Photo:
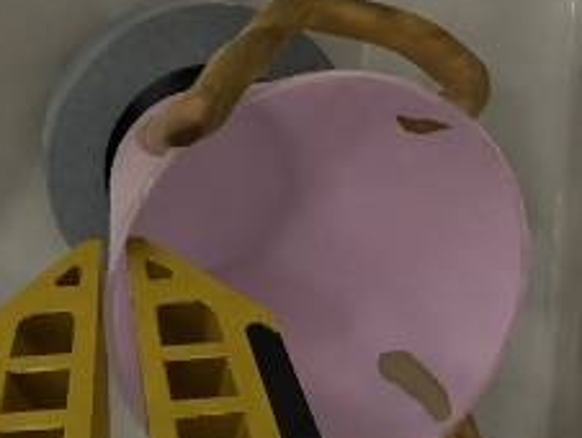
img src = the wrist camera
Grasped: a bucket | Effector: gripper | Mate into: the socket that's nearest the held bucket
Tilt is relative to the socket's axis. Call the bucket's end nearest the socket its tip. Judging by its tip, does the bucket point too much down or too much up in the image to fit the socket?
down
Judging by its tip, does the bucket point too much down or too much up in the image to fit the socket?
down
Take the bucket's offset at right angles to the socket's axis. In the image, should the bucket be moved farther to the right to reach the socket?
Yes
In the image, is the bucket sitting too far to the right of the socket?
No
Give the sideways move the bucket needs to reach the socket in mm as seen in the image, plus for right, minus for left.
+2.9 mm
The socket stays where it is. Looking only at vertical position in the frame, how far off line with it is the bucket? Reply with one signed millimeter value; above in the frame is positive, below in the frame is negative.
-4.2 mm
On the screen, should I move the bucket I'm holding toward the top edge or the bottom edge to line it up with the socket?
top
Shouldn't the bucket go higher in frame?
Yes
